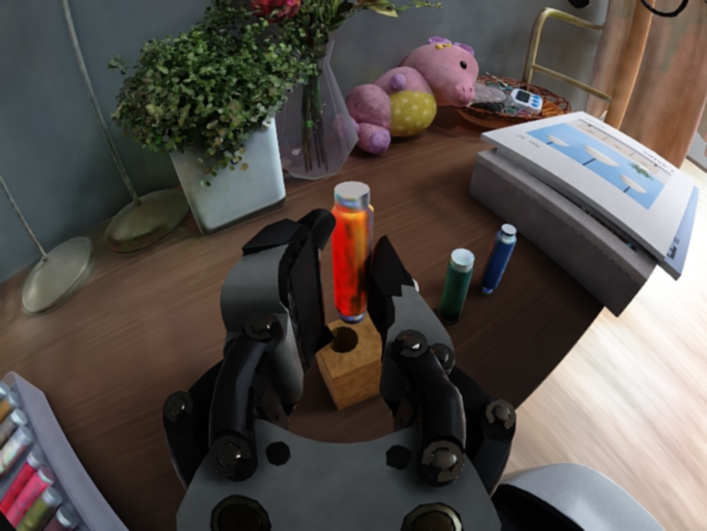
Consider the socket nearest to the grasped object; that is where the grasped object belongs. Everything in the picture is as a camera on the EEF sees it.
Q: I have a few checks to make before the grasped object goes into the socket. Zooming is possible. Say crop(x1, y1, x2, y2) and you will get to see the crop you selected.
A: crop(290, 190, 500, 400)
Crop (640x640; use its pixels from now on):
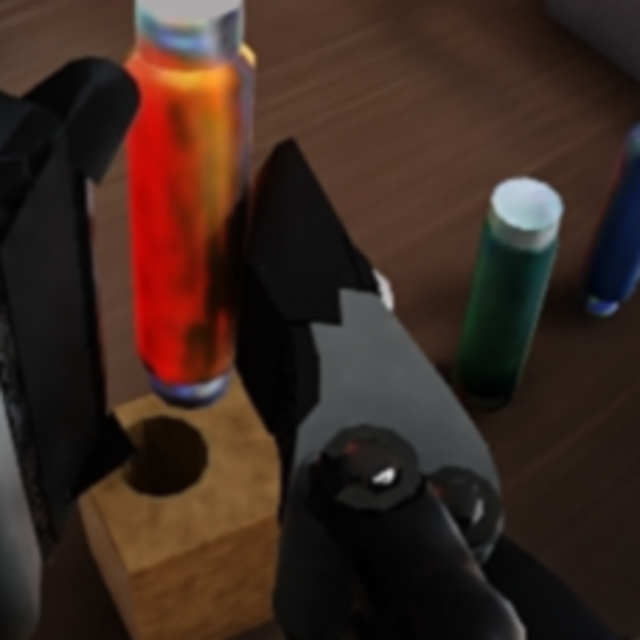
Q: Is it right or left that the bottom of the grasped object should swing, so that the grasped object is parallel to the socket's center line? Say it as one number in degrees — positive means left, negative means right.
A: -2
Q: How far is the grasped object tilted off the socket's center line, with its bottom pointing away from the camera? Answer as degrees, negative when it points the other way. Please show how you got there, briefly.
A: If it were straight, the grasped object would be seen about 35° from end-on
It's seen about 42° from end-on
Its top leans 42 - 35 = 7° away from the camera, so its bottom points toward the camera
Answer: -7
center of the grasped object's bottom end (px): [189, 379]
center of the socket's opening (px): [160, 455]
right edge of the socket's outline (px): [208, 452]
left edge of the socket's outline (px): [112, 458]
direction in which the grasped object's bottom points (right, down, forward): [0.00, 0.77, 0.64]
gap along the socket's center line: 21.8 mm
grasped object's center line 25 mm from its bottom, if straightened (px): [185, 270]
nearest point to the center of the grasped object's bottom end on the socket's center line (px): [153, 381]
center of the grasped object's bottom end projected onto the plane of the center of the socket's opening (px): [193, 453]
